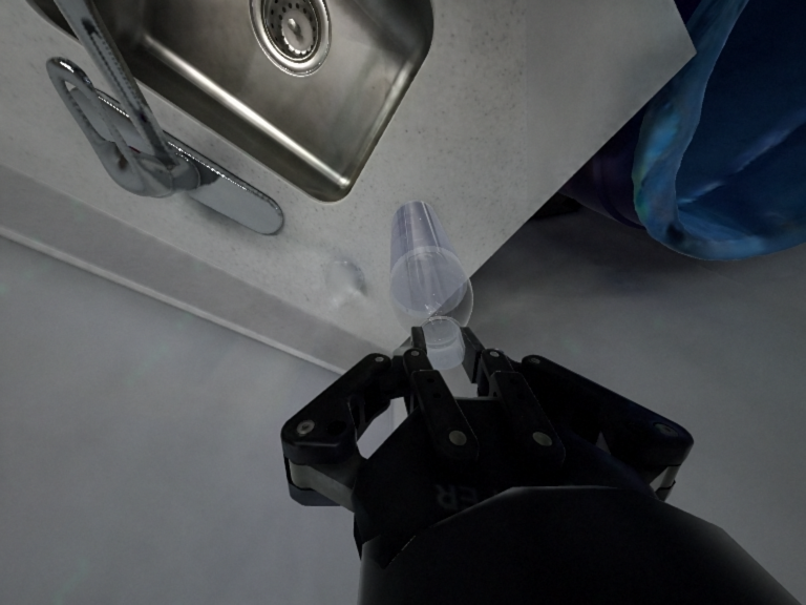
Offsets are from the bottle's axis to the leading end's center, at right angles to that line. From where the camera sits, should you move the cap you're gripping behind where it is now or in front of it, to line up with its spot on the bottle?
Behind
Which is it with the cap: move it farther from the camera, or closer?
Move it farther from the camera, 1.7 mm.
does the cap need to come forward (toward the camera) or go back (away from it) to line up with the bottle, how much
back, 1.7 mm
